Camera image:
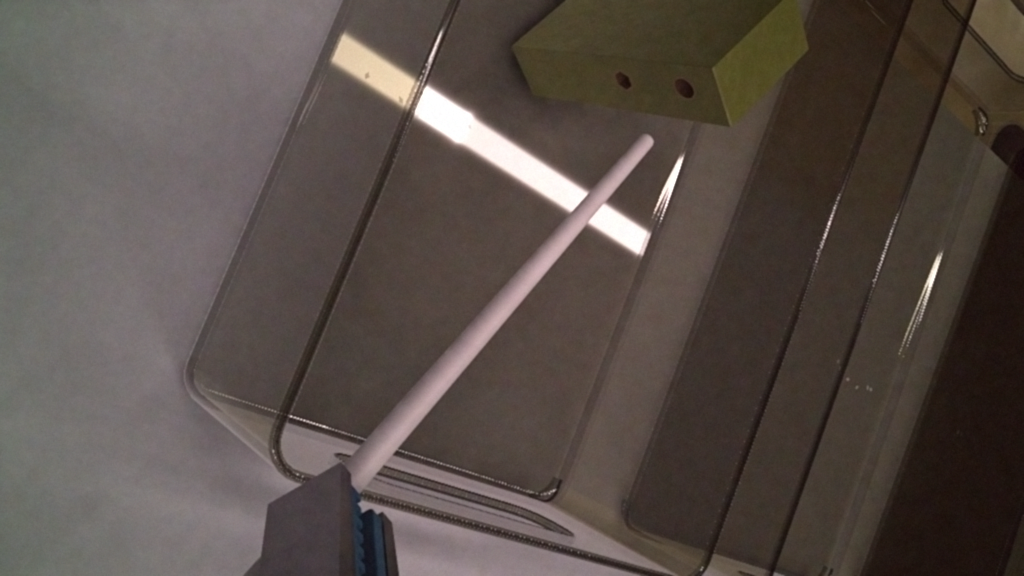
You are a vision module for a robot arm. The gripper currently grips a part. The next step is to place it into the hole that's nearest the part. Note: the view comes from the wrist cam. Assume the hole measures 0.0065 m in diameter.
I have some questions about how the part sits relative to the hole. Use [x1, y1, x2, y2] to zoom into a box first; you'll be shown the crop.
[580, 30, 770, 220]
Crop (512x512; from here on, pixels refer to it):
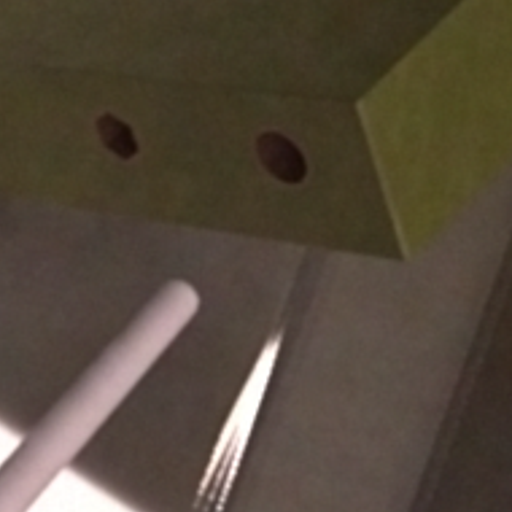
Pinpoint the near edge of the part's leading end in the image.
[194, 282]
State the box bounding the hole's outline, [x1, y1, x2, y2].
[255, 131, 306, 184]
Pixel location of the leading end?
[184, 292]
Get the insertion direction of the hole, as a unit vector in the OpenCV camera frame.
[0.67, -0.66, 0.35]
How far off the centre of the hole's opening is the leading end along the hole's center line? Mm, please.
21.0 mm
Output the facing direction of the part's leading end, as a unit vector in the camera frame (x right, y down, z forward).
[0.57, -0.65, 0.50]
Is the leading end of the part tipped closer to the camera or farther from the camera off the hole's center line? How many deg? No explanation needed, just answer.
9° farther
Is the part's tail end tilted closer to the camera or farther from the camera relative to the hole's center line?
closer
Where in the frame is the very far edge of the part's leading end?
[174, 302]
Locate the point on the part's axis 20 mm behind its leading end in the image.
[80, 411]
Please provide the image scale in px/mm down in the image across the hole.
9.6
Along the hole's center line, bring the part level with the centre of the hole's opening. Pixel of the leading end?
[309, 170]
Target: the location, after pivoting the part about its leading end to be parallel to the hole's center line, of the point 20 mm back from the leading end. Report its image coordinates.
[57, 415]
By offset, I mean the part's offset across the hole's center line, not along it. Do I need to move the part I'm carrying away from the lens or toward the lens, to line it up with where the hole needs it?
I need to move it away from the lens.
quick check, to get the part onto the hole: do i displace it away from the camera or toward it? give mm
away from the camera, 2.0 mm
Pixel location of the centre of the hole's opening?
[281, 157]
